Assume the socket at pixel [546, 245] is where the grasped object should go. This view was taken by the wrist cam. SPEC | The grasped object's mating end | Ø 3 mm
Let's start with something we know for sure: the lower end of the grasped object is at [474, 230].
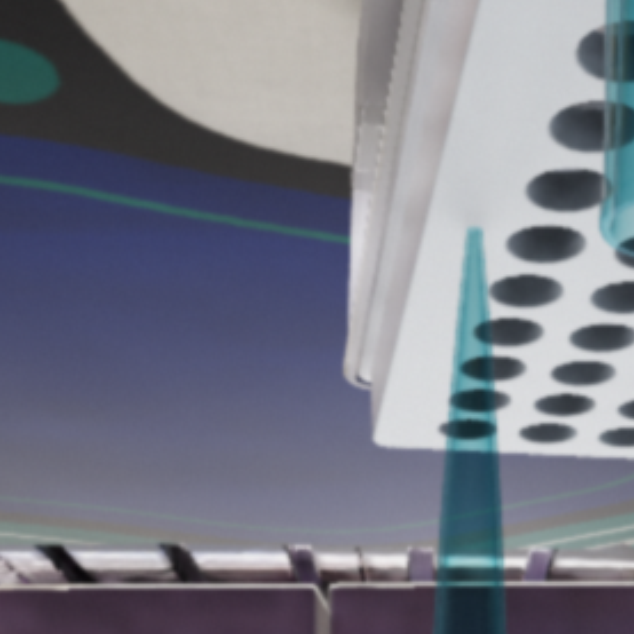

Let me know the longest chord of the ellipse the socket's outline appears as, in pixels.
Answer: 79

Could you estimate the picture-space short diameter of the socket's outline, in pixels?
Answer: 36

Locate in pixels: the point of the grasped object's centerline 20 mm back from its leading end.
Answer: [472, 441]

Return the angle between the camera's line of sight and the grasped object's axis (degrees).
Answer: 66

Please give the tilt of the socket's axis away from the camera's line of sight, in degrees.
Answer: 64

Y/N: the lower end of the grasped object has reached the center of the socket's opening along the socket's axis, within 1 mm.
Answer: Yes

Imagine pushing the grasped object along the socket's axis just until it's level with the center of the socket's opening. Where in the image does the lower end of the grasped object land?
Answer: [474, 227]

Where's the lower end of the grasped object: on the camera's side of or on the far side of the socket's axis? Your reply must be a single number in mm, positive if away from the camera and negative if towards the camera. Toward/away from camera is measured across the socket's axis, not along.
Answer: -4

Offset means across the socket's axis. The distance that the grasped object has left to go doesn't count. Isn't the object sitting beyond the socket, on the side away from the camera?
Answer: No

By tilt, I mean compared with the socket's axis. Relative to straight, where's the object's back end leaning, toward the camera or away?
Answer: It's leaning away from the camera.

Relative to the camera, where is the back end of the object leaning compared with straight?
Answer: Away from the camera

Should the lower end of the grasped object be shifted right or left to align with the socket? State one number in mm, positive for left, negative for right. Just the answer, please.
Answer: -7

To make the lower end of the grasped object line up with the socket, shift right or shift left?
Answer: Right
